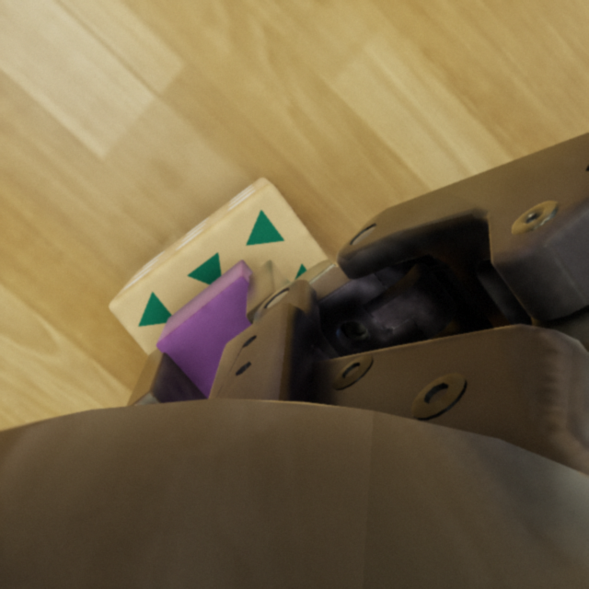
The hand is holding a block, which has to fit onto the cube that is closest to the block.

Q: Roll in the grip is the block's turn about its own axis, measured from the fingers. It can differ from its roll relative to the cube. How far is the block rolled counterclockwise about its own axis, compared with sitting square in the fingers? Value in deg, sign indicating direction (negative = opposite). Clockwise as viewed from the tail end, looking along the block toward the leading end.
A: 0
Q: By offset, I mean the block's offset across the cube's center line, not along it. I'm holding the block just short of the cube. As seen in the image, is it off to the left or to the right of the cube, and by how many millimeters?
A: To the left, 4 mm
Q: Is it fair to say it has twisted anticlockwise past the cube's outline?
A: Yes
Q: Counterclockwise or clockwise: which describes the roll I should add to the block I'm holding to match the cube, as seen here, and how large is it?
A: Clockwise, 2°.
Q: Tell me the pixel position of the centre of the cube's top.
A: (250,325)
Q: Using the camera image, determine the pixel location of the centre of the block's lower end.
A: (236,325)
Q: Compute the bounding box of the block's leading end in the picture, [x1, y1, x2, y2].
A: [167, 258, 303, 390]
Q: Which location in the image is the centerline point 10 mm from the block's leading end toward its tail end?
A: (235,336)
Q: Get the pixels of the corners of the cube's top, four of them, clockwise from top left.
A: (105,307), (271,181), (389,342), (232,457)
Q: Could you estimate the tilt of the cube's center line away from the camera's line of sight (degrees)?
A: 14°
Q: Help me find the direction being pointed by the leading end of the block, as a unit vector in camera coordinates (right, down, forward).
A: [-0.07, -0.20, 0.98]
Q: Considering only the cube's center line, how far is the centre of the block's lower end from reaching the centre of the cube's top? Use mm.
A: Hard to tell when looking along the axis: probably 0 to 17 mm. A side view would help.
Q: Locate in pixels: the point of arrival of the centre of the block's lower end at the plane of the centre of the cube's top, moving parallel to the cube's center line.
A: (236,325)
